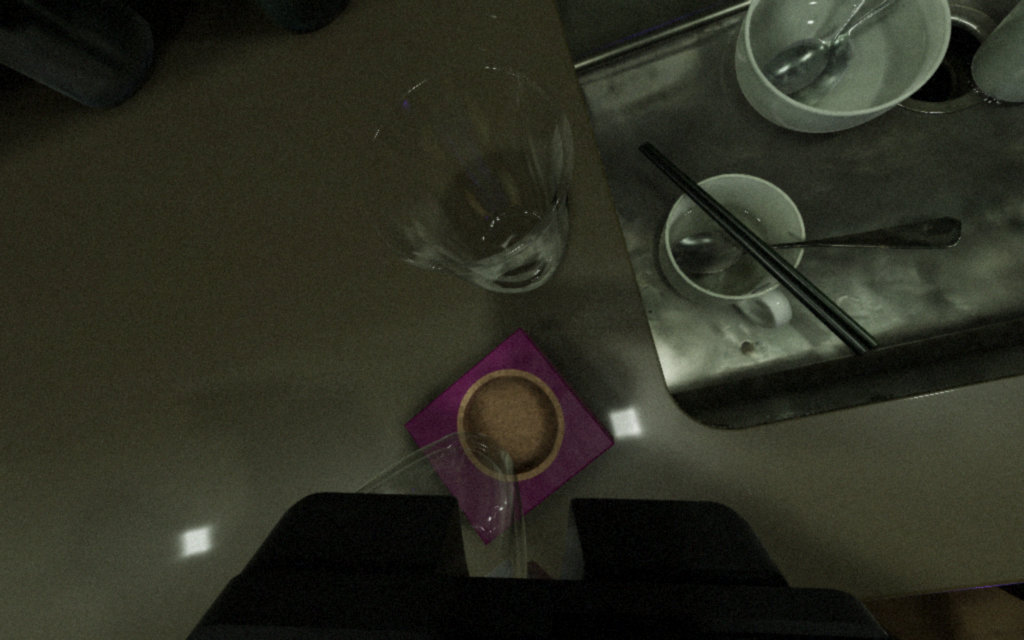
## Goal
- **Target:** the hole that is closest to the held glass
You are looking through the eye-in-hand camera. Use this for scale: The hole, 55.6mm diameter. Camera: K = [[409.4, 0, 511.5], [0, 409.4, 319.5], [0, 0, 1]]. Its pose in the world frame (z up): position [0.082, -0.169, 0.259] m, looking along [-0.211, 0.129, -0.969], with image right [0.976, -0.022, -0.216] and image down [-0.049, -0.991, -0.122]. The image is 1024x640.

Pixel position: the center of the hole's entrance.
(509, 424)

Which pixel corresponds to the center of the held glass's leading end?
(470, 472)

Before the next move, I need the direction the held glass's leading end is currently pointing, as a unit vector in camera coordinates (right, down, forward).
[0.16, -0.18, 0.97]

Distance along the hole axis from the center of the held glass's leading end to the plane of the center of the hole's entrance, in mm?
Unclear from nearly end-on: about 14 to 39 mm. A look from the side would settle it.

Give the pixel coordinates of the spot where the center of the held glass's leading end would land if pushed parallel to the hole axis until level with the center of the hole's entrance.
(488, 458)

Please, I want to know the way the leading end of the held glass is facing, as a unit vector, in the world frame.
[-0.04, 0.30, -0.95]

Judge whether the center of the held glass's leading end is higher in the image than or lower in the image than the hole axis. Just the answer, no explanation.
lower

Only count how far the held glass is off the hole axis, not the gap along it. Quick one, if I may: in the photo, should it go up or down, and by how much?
Up, 20 mm

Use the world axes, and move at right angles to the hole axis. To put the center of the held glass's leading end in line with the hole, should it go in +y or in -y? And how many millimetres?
+y, 19 mm

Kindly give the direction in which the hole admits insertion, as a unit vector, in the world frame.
[0.00, 0.00, -1.00]

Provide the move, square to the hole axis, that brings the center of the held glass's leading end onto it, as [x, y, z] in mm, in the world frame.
[12.3, 19.3, 0.0]

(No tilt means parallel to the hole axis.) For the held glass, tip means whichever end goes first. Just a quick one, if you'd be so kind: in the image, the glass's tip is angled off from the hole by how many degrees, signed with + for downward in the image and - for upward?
-18°

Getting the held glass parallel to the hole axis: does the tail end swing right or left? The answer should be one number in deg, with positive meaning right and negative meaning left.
-3
